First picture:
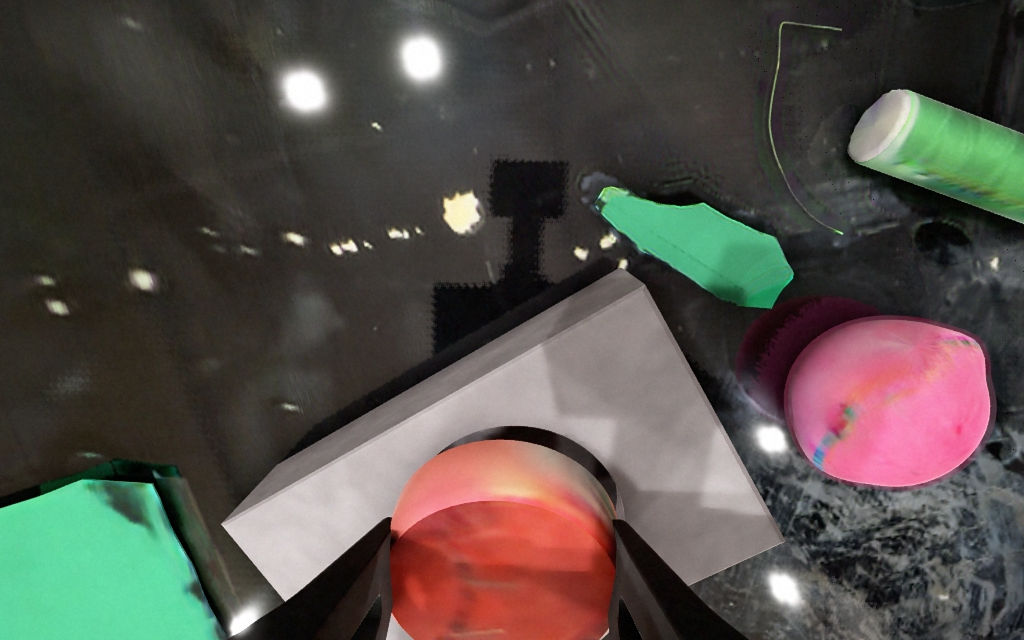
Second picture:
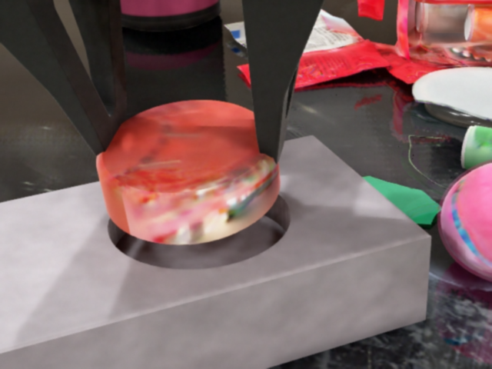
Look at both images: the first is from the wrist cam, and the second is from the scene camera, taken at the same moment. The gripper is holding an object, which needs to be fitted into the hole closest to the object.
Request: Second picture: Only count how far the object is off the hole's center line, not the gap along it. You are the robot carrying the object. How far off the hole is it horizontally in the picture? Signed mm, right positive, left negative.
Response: -1 mm
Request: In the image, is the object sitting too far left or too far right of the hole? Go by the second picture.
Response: Left
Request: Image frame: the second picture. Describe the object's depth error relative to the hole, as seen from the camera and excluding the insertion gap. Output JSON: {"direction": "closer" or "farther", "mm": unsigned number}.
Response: {"direction": "farther", "mm": 4}
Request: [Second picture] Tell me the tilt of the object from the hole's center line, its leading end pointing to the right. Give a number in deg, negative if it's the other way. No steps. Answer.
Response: 3
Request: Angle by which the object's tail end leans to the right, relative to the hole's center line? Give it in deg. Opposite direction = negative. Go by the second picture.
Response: -3
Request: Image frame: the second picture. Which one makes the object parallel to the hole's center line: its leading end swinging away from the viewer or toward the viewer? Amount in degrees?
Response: 7° toward
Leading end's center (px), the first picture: [505, 527]
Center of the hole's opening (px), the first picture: [515, 525]
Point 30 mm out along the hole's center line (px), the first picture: [512, 625]
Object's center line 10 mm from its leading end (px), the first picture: [502, 561]
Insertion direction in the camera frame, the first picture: [0.03, -0.24, 0.97]
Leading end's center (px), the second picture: [193, 193]
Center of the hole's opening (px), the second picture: [199, 218]
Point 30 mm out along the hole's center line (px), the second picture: [192, 126]
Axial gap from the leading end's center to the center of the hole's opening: 6 mm
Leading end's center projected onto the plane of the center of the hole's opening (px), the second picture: [194, 211]
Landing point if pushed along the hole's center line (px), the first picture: [506, 511]
